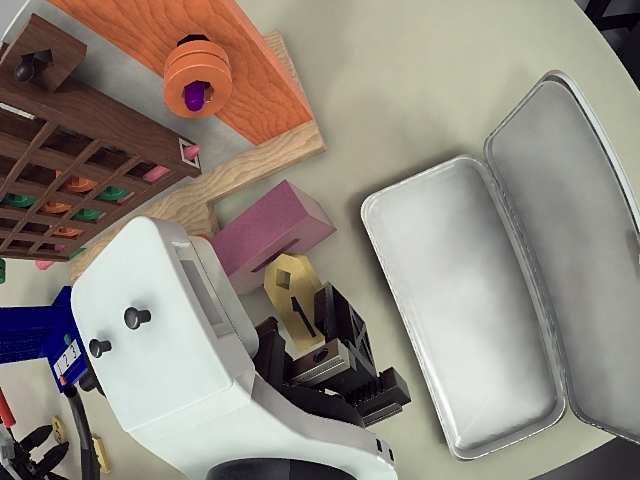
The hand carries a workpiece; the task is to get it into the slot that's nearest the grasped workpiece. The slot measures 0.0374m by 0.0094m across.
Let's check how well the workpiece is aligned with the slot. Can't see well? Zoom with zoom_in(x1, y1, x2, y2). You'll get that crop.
zoom_in(190, 210, 380, 400)
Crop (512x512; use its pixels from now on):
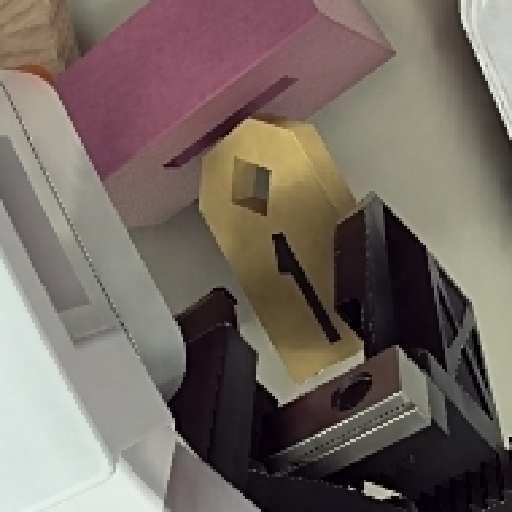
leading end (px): x=235, y=134
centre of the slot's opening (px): x=229, y=124
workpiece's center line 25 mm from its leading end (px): x=286, y=229
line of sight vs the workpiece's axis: 75 degrees
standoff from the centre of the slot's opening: 2.9 mm
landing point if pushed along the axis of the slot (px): x=229, y=124

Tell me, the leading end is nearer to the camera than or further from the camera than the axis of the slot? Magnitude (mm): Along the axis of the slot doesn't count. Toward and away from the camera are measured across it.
Unclear from this view: somewhere between 9.0 mm nearer and 2.0 mm further. A closer look or another angle would help.

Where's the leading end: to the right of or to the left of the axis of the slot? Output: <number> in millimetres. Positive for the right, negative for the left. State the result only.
0.1

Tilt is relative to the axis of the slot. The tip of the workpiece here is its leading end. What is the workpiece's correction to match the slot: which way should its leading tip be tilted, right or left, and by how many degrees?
Left, 3 degrees

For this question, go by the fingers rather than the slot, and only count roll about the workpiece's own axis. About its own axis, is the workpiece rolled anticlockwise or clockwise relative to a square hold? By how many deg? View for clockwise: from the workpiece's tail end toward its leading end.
21 degrees anticlockwise

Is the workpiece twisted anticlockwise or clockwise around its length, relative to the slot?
anticlockwise
